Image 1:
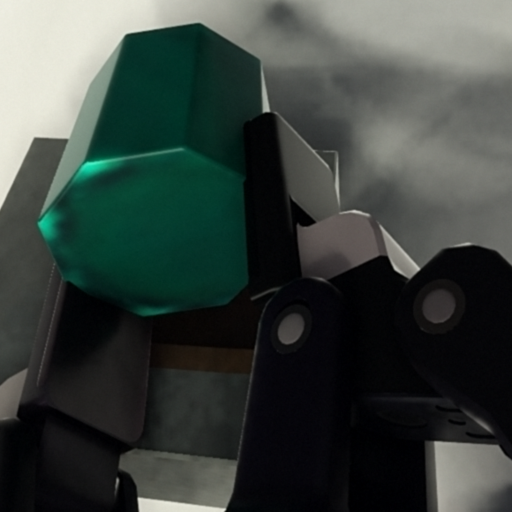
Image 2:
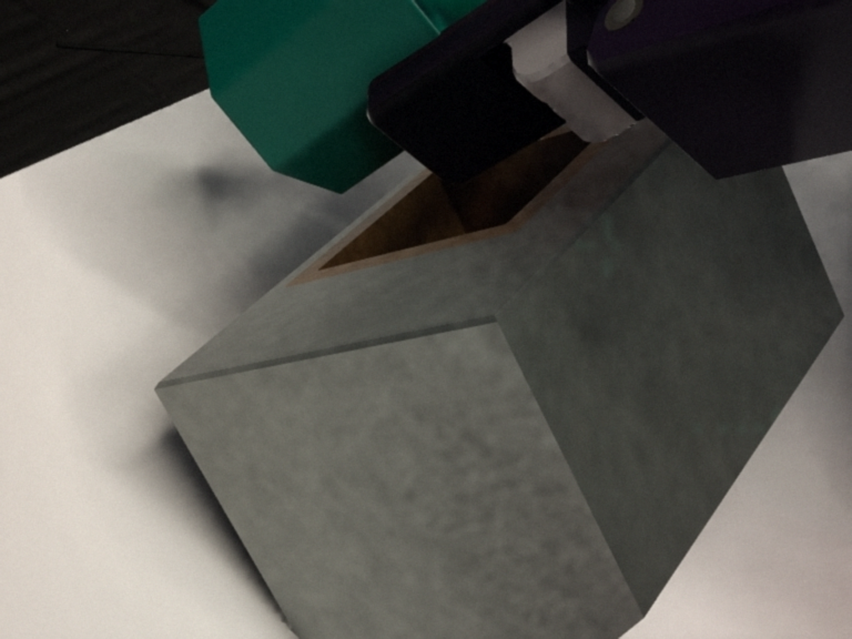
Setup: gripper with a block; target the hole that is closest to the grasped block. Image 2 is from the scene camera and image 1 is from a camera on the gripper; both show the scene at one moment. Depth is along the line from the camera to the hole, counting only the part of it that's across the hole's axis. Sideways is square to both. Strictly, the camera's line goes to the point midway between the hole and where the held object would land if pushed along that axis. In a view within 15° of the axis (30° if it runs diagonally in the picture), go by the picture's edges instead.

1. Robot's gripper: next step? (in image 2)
Swing the block's back end 12° right and 4° toward the camera, pivoting on its leading end. Roll it 11° clockwise, as seen from its back end. Move the block 1.5 mm left and 1.3 mm away from the camera. Then push it straight in.
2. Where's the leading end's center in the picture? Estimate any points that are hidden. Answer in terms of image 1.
(192, 228)
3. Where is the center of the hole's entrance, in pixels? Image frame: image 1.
(205, 251)
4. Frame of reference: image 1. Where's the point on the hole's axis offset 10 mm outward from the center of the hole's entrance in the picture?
(198, 228)
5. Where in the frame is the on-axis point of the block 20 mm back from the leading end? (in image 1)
(170, 157)
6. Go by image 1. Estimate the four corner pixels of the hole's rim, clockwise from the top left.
(147, 168), (301, 177), (281, 355), (94, 337)
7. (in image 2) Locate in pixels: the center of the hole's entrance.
(466, 194)
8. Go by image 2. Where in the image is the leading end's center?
(439, 119)
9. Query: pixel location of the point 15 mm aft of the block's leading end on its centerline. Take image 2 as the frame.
(382, 47)
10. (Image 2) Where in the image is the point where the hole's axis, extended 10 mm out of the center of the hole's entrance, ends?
(440, 142)
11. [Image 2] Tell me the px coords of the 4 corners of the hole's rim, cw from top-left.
(314, 272), (435, 170), (619, 116), (506, 223)
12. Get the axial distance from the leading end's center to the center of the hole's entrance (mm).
13.8
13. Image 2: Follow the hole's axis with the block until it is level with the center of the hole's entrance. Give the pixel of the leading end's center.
(475, 192)
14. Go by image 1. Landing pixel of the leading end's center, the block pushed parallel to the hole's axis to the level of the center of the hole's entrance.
(203, 259)
